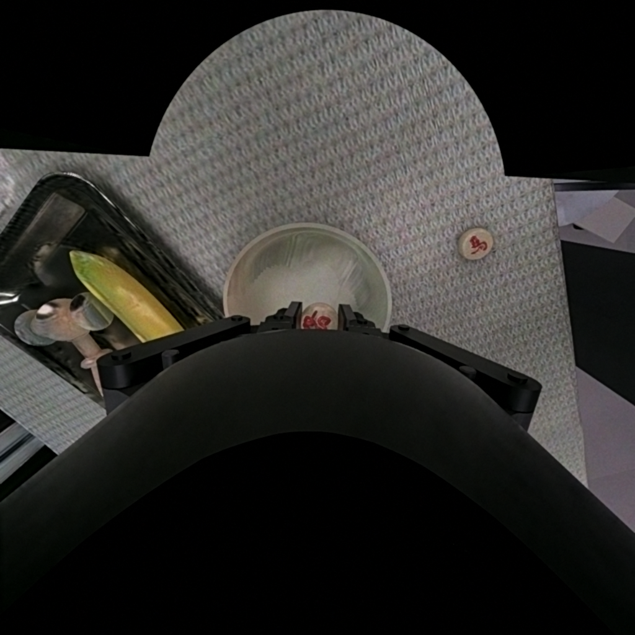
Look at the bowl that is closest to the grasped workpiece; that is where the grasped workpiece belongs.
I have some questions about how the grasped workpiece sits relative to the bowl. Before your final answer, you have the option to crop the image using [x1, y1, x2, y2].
[170, 150, 520, 500]
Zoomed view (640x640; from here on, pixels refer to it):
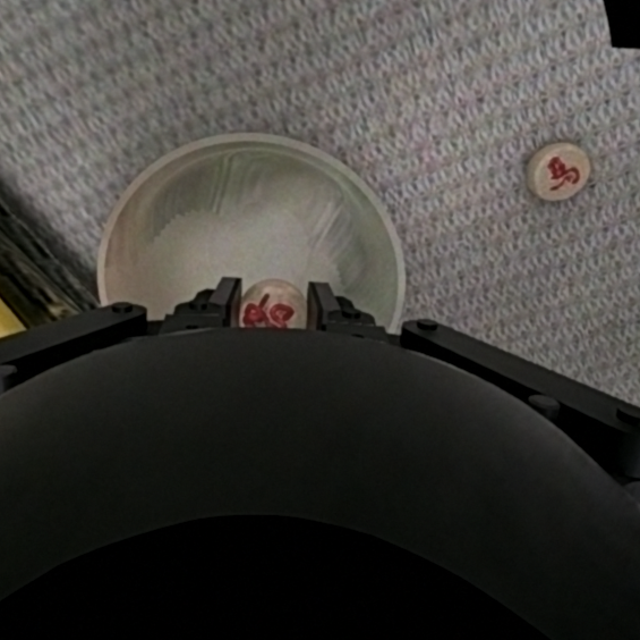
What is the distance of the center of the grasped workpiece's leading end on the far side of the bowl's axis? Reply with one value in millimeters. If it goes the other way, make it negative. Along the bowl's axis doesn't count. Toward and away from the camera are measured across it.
-2.4
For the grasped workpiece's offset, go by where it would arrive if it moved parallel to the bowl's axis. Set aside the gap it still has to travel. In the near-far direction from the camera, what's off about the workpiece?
It's too near the camera.
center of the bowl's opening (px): (250, 294)
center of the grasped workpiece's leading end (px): (273, 308)
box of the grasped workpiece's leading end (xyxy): [240, 277, 306, 338]
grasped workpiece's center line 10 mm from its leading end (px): (273, 319)
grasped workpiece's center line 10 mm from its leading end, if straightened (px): (272, 320)
